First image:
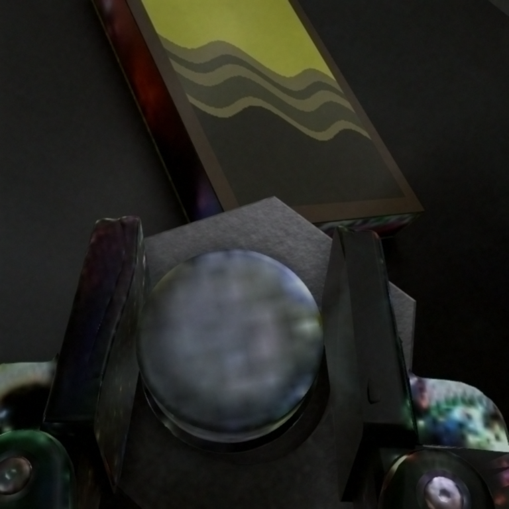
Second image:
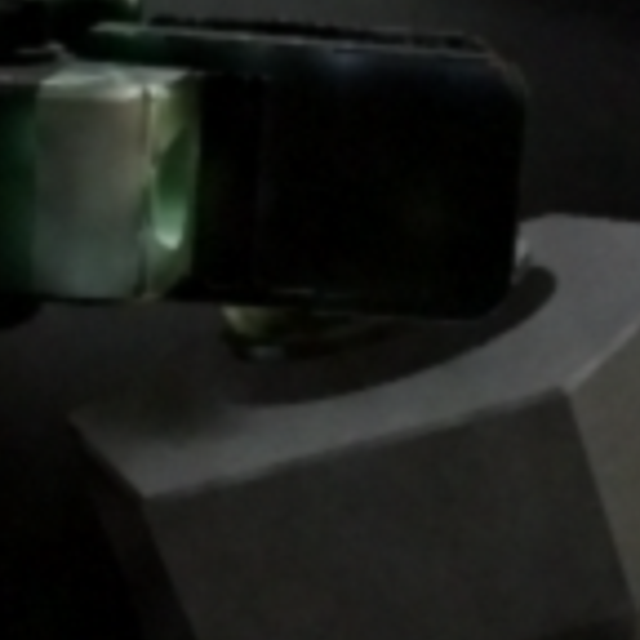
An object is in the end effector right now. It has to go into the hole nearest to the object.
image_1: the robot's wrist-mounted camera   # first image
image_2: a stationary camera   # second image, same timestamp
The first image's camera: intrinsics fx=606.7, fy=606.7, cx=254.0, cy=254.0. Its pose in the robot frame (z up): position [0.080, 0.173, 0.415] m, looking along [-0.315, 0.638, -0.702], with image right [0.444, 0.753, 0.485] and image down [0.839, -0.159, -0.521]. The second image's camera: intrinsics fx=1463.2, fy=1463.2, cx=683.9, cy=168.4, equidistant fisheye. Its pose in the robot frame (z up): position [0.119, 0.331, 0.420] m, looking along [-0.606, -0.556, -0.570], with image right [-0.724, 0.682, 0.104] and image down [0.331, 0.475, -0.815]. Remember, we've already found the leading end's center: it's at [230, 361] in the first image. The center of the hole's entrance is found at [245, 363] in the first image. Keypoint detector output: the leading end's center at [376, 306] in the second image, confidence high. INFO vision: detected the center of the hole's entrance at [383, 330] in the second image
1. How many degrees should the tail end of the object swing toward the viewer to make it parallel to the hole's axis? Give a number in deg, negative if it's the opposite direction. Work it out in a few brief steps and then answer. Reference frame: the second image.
If it were straight, the object would be seen about 76° from end-on
It's seen about 77° from end-on
Its tail end leans 77 - 76 = 1° away from the viewer, so its leading end points toward the viewer
So: +1
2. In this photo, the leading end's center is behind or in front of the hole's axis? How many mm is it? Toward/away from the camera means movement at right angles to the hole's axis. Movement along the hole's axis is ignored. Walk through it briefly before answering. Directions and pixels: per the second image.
Leading end at [376, 306], hole at [383, 330]
Gap along the axis ≈ 1.8 mm
Pushed straight in, it lands at [382, 323]
Its miss has a component of 7.4 px away from the viewer
Scale that way ≈ 2.55 px/mm
Offset = 7.4 / 2.55 = 2.9 mm
So: Behind, 2.9 mm
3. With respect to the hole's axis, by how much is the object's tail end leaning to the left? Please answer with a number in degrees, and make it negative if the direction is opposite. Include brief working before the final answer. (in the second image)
Leading end at [376, 306]
10 mm back along its center line: [348, 210]
If it were straight, that would be at [345, 210]
The difference has a component of 2.8 px to the right
At about 10.2 px/mm, that's 2.8 / 10.2 = 0.3 mm
Its tail end leans asin(0.3 / 10) = 2° that way, so its leading end points to the left
So: -2
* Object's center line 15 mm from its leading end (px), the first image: [229, 339]
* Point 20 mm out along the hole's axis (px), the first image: [248, 337]
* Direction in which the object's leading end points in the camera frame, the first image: [-0.03, 0.39, 0.92]
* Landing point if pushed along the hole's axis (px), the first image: [230, 363]
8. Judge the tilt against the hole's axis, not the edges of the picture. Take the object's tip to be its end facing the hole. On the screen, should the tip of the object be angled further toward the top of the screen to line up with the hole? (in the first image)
Yes
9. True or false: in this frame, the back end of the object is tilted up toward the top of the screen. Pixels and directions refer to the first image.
True
